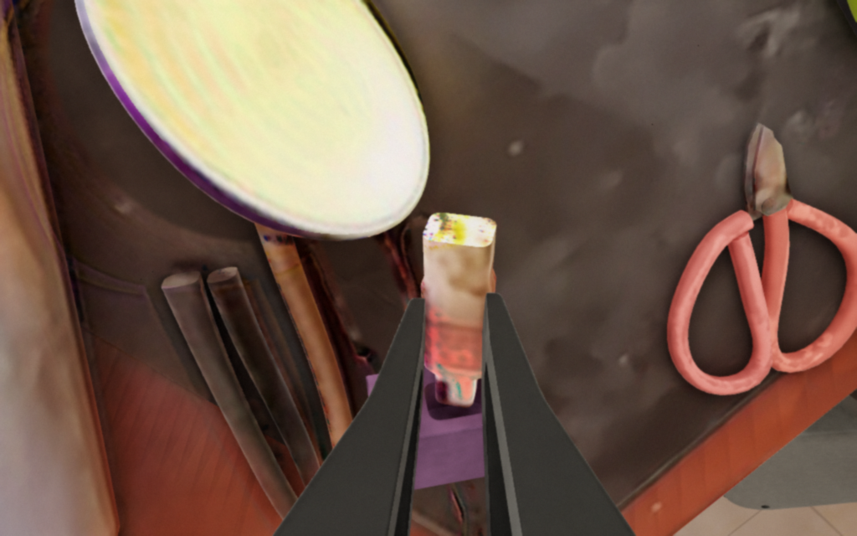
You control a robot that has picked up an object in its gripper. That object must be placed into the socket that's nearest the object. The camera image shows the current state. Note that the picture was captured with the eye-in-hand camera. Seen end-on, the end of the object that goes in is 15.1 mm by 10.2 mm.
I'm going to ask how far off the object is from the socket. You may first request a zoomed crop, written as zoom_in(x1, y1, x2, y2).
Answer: zoom_in(360, 250, 560, 450)
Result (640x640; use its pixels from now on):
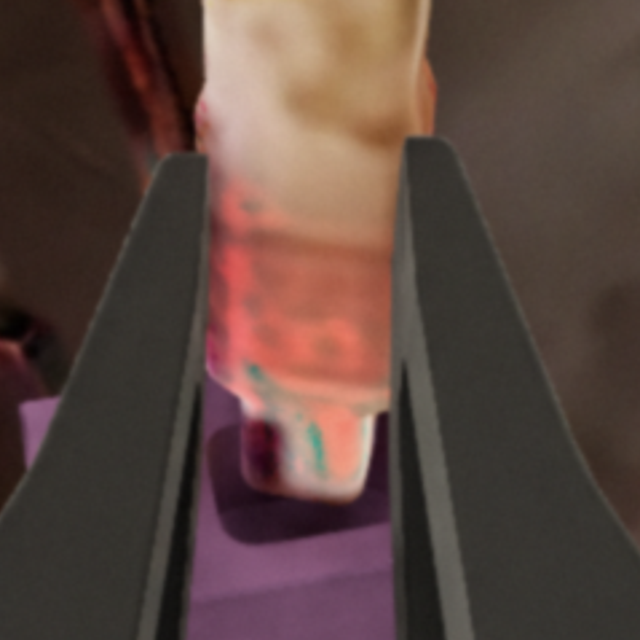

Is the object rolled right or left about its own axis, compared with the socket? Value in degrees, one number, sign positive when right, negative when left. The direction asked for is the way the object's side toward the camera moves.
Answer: -24

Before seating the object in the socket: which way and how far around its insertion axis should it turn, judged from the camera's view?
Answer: counterclockwise 24°

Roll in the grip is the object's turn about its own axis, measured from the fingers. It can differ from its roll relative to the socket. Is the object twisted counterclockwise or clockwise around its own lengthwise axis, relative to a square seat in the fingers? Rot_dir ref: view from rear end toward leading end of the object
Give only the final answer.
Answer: Clockwise

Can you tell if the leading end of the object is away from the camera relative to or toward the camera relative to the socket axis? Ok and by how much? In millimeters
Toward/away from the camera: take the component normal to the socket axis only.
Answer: Toward, 0.1 mm

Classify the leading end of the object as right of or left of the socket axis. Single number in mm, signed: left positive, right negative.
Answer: 0.2

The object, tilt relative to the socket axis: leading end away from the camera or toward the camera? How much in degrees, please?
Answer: 0°

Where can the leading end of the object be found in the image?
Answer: (309, 452)

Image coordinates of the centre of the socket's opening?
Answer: (311, 472)

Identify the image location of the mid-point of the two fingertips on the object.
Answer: (302, 187)

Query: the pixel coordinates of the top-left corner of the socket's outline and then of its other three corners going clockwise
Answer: (199, 429), (390, 398), (427, 516), (225, 551)

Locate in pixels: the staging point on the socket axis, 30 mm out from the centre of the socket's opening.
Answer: (311, 243)

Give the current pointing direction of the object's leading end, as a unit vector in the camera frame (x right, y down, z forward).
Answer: [0.03, 0.75, 0.66]

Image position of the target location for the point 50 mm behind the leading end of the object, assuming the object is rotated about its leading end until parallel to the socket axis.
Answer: (308, 24)

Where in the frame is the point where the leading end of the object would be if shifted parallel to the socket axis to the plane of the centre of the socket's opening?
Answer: (309, 473)
